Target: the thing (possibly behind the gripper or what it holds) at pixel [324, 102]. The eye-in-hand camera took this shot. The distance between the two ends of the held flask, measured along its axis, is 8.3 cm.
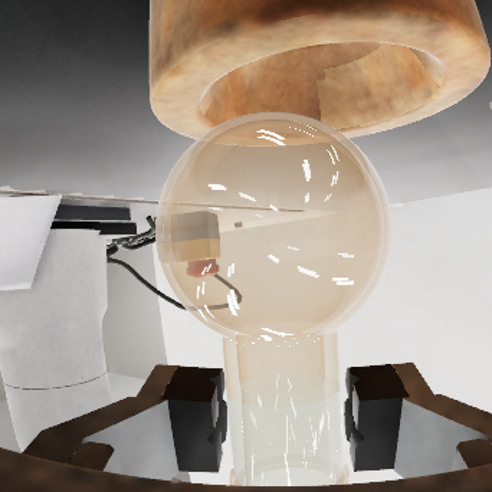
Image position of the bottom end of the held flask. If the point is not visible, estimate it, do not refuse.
(268, 118)

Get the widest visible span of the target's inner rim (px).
248

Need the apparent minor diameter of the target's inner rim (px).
87

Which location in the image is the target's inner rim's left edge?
(202, 119)

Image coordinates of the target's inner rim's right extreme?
(442, 90)

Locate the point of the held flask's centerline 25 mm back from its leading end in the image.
(273, 233)

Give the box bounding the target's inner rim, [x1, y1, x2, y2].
[198, 44, 444, 137]

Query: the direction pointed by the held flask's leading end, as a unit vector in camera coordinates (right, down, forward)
[-0.05, -0.99, 0.14]

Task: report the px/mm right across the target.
4.3

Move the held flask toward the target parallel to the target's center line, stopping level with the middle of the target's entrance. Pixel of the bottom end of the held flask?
(266, 102)

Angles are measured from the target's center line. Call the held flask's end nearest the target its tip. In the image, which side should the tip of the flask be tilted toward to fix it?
Left

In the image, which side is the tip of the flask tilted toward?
Right

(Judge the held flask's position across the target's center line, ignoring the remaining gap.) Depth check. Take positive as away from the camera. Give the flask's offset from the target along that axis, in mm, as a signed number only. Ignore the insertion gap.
-4.6

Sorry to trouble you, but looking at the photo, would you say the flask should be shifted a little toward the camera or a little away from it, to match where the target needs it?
away
